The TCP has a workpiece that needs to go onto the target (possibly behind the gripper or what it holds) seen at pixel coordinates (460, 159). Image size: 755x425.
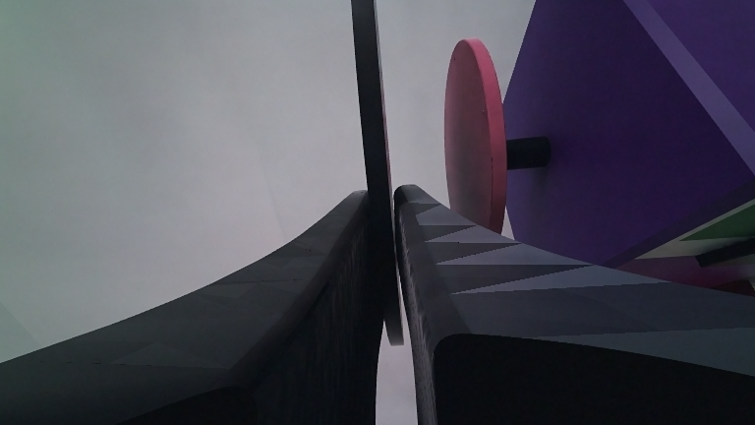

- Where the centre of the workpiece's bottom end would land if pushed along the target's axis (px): [456, 145]

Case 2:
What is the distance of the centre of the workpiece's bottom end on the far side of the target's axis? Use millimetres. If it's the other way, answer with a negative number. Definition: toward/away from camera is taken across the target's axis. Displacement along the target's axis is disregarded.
5.9
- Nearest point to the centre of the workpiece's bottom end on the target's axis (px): [389, 166]

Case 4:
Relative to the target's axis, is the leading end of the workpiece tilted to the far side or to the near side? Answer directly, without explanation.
Far side

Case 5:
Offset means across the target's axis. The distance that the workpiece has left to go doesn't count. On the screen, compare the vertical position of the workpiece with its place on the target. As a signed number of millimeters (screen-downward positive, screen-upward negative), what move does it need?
+5.7 mm

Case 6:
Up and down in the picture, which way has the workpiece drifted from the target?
Up
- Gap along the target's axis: 28.6 mm
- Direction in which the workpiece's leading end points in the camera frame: [0.99, -0.08, -0.06]

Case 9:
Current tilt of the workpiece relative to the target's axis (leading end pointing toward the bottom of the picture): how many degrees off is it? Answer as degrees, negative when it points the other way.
0.4

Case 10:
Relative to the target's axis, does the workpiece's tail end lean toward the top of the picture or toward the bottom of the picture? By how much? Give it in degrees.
0.4 degrees up
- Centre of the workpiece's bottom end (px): [388, 152]
